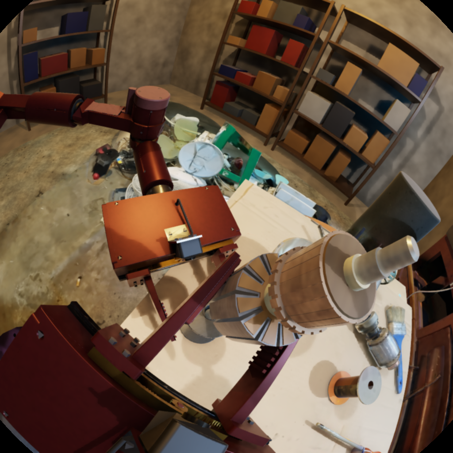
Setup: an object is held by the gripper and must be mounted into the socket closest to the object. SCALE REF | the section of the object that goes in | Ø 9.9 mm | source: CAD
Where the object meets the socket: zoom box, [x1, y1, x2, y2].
[160, 270, 260, 370]
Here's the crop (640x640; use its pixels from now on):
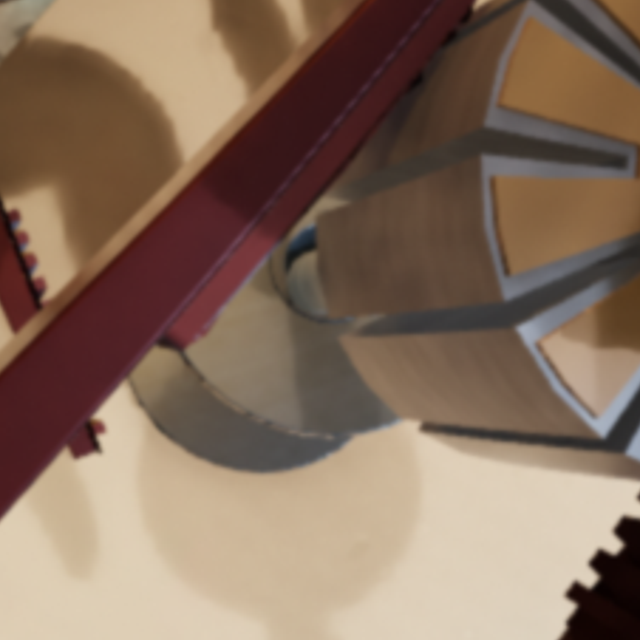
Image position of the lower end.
[316, 282]
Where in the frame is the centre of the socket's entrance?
[328, 265]
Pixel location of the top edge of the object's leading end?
[319, 251]
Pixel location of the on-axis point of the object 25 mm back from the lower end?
[366, 273]
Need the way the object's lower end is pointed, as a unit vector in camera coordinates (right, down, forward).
[-0.35, 0.44, 0.83]
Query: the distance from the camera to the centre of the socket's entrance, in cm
21.3 cm
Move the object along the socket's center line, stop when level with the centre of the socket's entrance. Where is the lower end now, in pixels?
[312, 287]
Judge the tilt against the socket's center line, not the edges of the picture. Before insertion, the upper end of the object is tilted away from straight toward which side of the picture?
Right
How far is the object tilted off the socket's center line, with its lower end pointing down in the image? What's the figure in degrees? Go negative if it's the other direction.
-10
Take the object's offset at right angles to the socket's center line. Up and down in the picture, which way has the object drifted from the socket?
Down
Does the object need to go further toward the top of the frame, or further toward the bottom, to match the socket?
Further toward the top
